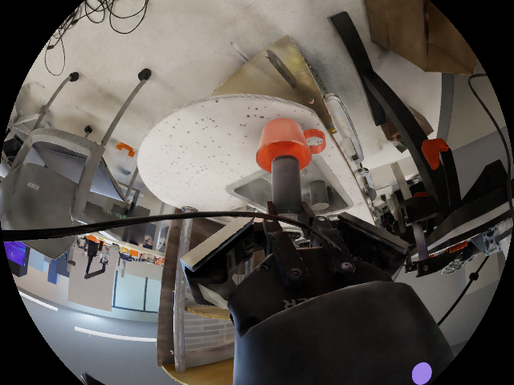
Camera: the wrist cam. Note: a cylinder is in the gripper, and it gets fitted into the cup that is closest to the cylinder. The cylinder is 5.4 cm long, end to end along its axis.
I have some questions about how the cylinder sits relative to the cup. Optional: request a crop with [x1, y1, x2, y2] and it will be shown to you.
[210, 90, 360, 240]
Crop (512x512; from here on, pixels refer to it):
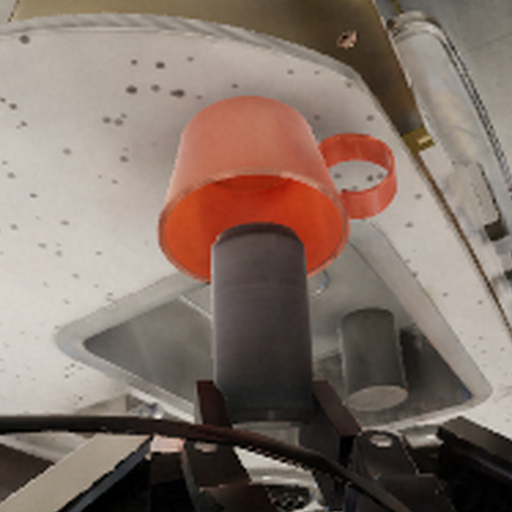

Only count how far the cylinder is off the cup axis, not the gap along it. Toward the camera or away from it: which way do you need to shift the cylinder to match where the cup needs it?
Away

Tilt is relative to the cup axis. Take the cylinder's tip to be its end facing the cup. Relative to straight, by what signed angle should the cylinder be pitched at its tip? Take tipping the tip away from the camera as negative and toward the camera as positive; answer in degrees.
-15°

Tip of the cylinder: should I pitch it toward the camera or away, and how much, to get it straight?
Away, 15°
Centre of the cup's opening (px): (254,237)
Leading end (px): (257,238)
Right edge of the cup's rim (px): (343,233)
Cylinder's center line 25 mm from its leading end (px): (261,321)
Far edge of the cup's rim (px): (257,287)
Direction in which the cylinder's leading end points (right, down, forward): [0.00, -0.98, 0.22]
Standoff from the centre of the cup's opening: 4 mm
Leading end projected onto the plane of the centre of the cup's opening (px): (256,228)
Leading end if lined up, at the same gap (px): (254,247)
